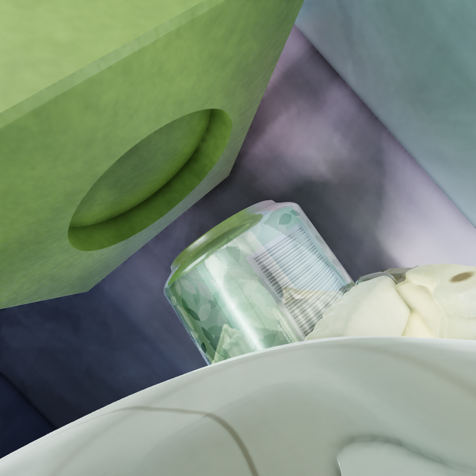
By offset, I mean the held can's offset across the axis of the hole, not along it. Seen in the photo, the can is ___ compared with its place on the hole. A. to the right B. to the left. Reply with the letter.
A
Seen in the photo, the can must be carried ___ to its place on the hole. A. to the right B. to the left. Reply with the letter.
B
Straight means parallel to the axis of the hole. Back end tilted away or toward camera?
toward
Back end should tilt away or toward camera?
away
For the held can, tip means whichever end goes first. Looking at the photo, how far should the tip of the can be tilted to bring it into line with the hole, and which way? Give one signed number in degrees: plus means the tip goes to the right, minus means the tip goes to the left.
-9°
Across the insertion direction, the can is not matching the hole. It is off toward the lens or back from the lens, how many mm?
Back from the lens, 15.9 mm.
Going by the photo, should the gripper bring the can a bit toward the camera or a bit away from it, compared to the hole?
A bit toward the camera, 15.9 mm.
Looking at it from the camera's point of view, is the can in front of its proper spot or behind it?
behind
